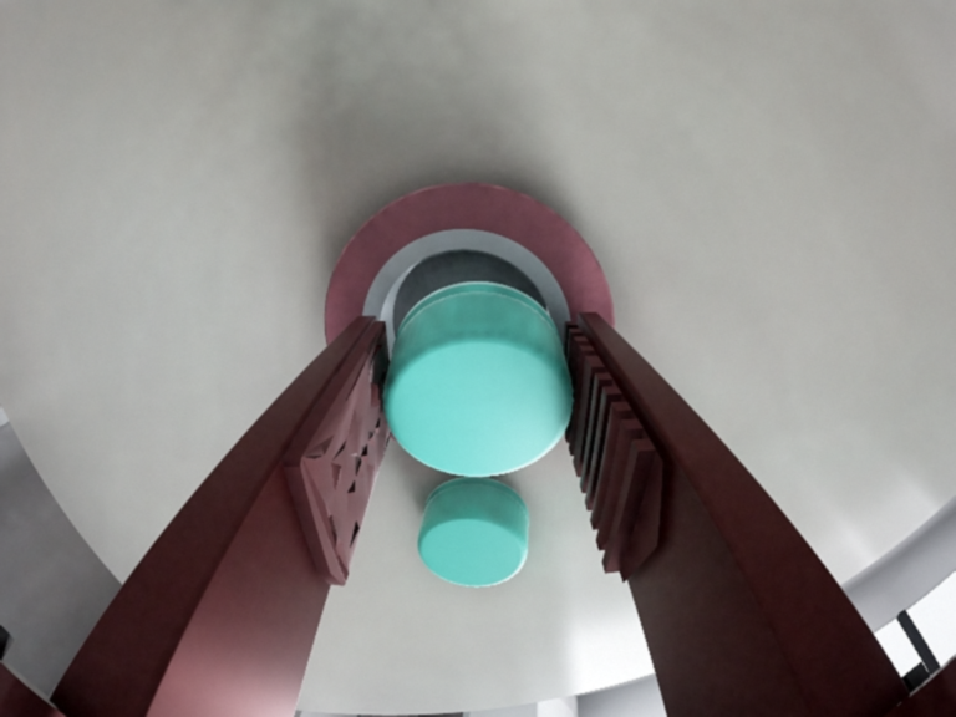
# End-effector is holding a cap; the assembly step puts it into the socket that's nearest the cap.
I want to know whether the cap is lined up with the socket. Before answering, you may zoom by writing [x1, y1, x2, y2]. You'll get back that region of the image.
[380, 160, 730, 510]
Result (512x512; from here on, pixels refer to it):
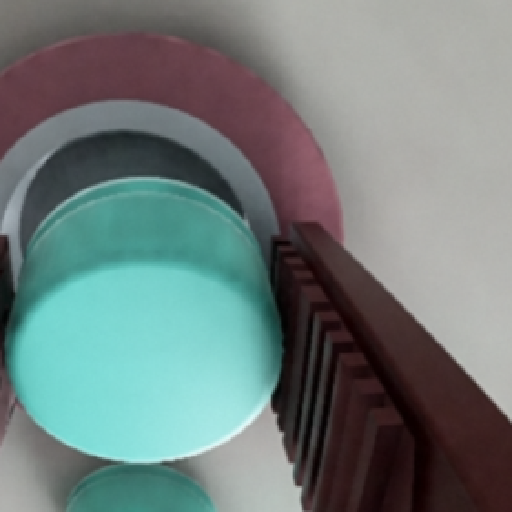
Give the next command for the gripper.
Tilt the cap's rear end 9 degrees to the left and 11 degrees nearer to the camera, pivoting on its leading end. Move the cap 4.0 mm to the left and 2.0 mm nearer to the camera. Then push it straight in.
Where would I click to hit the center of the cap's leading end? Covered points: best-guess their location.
(143, 291)
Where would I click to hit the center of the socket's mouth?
(123, 259)
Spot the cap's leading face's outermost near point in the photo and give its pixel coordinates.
(183, 182)
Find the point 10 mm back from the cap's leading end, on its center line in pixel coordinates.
(144, 336)
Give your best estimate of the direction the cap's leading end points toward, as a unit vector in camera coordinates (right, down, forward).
[-0.01, -0.55, 0.84]
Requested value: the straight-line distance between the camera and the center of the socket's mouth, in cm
8.6 cm
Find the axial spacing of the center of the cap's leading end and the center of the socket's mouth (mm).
4.5
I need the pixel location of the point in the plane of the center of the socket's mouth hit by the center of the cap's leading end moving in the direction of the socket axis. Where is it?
(146, 280)
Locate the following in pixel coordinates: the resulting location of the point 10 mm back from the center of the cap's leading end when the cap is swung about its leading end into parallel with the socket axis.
(136, 320)
